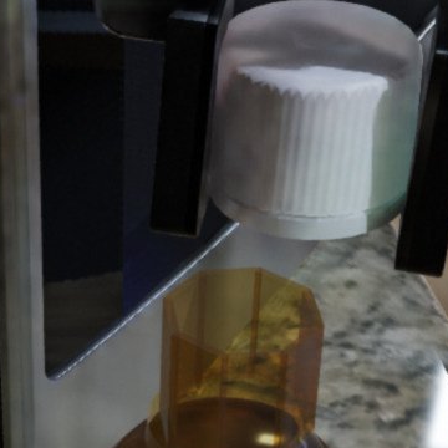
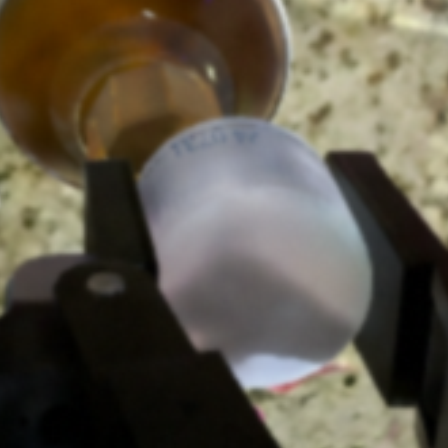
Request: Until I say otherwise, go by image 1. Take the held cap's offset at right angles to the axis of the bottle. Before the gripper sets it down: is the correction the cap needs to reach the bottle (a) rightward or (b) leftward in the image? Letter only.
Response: b
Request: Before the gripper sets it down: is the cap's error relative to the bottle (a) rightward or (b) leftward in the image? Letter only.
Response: a
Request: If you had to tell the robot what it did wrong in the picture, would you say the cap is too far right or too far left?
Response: I'd say it's too far right.
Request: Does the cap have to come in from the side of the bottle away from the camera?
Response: Yes
